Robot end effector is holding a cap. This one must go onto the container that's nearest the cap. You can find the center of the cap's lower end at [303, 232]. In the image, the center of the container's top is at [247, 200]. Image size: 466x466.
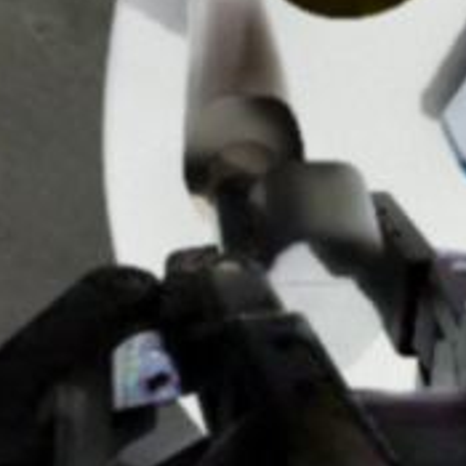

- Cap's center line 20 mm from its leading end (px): [318, 303]
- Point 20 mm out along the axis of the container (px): [254, 262]
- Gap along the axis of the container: 9.8 mm
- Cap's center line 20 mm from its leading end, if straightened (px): [316, 301]
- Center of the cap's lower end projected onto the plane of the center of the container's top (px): [298, 203]
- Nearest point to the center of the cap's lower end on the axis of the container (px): [250, 229]
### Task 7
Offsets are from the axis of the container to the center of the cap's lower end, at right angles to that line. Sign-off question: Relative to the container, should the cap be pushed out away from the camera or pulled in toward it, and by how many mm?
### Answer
In toward the camera, 3.2 mm
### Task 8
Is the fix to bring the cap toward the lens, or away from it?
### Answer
Toward the lens, 3.2 mm.
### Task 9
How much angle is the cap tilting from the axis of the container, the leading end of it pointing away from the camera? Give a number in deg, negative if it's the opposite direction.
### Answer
-1.7
